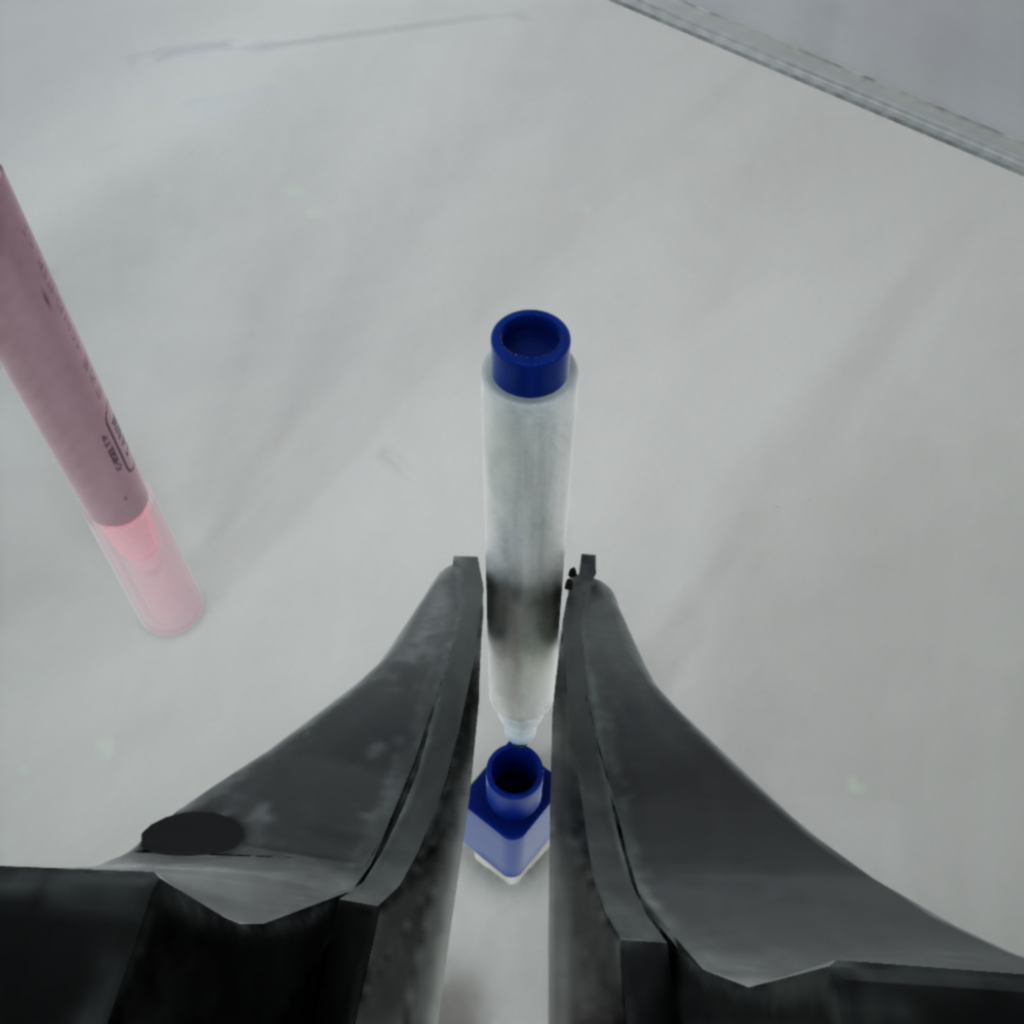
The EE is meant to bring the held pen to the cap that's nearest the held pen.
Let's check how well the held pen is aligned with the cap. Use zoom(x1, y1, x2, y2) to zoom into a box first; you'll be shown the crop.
zoom(420, 650, 600, 830)
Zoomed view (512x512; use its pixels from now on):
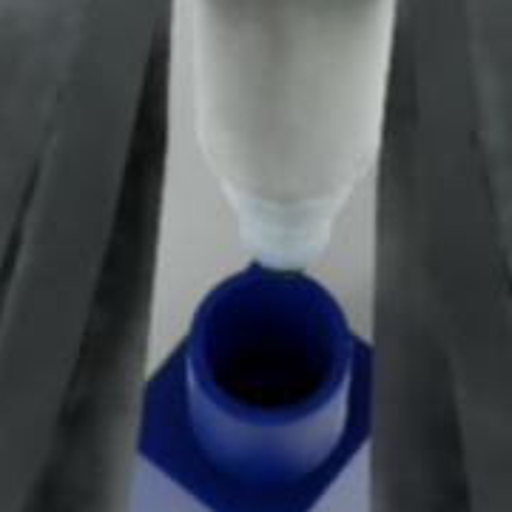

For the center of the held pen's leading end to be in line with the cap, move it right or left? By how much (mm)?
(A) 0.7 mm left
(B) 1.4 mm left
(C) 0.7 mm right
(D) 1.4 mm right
A

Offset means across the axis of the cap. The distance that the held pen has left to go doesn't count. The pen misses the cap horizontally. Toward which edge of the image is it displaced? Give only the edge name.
right

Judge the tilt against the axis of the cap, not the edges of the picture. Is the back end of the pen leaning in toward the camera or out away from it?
away

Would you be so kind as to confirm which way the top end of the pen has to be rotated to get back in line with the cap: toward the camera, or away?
Toward

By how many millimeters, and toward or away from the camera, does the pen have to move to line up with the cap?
3.0 mm toward the camera.

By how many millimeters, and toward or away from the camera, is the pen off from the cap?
3.0 mm away from the camera.

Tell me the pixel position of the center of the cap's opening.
[269, 342]

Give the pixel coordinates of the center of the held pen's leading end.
[284, 259]

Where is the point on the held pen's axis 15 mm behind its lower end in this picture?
[288, 128]

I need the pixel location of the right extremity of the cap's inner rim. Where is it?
[337, 345]

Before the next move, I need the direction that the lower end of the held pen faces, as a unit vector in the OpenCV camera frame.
[-0.01, 0.60, 0.80]

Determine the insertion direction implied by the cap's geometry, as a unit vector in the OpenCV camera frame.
[-0.01, 0.54, 0.84]

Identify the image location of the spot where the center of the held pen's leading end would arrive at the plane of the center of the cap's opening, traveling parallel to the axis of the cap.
[283, 290]
